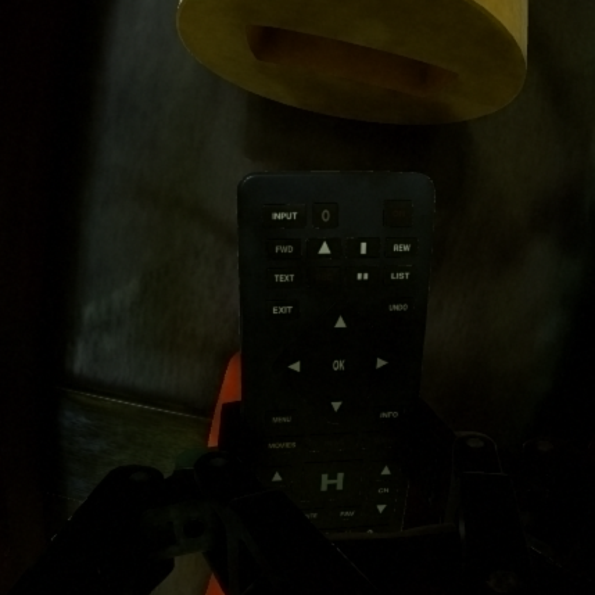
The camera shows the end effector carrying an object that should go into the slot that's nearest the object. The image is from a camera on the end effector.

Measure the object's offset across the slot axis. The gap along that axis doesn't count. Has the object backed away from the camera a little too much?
Yes
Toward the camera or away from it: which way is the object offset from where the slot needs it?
Away
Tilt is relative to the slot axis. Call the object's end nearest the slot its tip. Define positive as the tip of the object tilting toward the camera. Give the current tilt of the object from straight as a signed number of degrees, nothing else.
13
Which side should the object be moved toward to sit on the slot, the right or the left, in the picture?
left
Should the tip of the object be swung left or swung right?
It should be swung right.
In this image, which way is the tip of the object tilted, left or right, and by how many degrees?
Left, 10 degrees
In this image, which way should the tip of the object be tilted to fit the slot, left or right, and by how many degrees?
Right, 10 degrees
